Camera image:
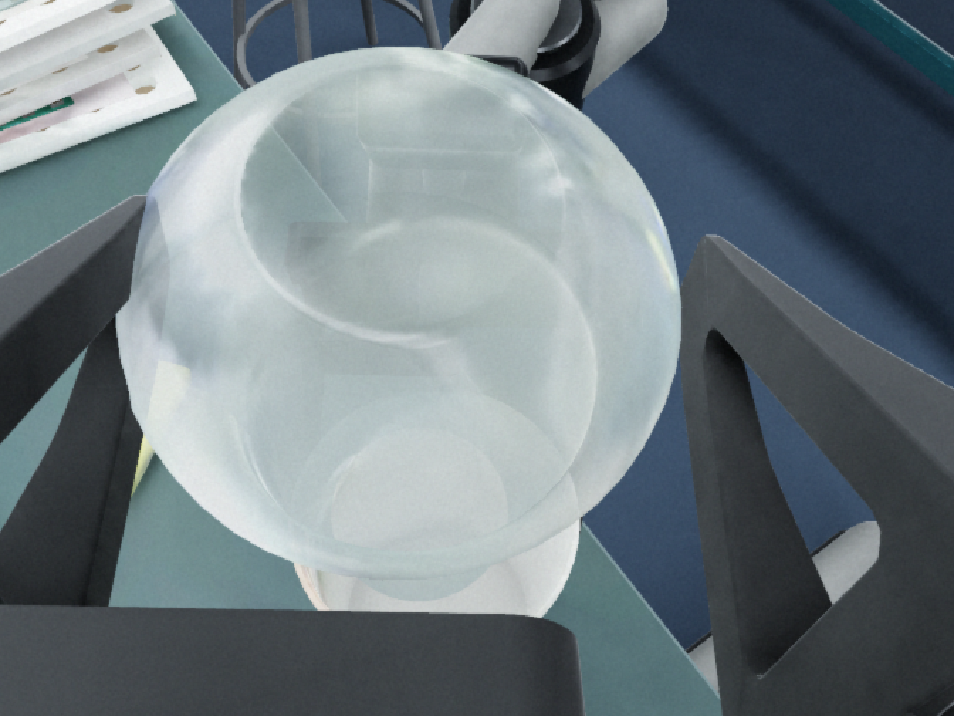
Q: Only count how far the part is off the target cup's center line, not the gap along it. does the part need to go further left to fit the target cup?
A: no
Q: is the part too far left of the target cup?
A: yes
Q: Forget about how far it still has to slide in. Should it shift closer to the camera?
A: No
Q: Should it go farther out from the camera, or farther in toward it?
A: Farther out from the camera, 2 mm.
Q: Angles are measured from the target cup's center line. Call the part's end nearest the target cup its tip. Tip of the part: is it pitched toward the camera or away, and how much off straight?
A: Away, 7°
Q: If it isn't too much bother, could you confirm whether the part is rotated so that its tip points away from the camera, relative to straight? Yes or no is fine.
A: Yes
